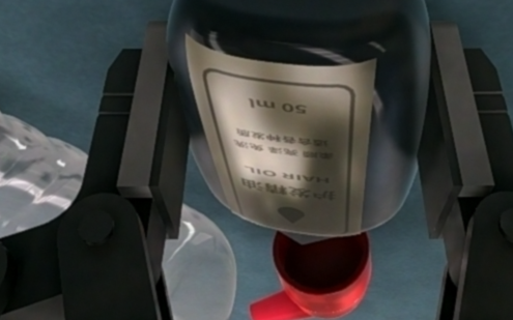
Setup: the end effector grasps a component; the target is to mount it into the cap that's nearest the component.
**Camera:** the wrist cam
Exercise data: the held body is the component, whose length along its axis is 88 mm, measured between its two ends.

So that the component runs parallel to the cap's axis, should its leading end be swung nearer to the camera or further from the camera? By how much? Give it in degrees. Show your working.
Leading end at (309, 199)
50 mm back along its center line: (302, 102)
If it were straight, that would be at (285, 89)
The difference has a component of 15.5 px nearer to the camera
At about 3.65 px/mm, that's 15.5 / 3.65 = 4.2 mm
Its tail end leans asin(4.2 / 50) = 5° that way, so its leading end points further from the camera
Final answer: 5° nearer
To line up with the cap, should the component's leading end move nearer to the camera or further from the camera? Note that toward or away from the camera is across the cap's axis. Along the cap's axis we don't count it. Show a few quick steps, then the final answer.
Leading end at (309, 199), cap at (320, 246)
Gap along the axis ≈ 34.6 mm
Pushed straight in, it lands at (321, 250)
Its miss has a component of 4.8 px nearer to the camera
Scale that way ≈ 2.98 px/mm
Offset = 4.8 / 2.98 = 1.6 mm
Final answer: Further
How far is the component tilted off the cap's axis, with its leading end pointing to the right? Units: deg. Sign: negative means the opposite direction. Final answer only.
-4
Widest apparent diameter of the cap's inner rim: 86 px
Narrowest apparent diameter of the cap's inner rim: 81 px
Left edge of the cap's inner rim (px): (278, 255)
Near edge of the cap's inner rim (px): (329, 288)
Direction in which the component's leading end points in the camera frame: [0.05, 0.60, 0.80]
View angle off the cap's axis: 24°
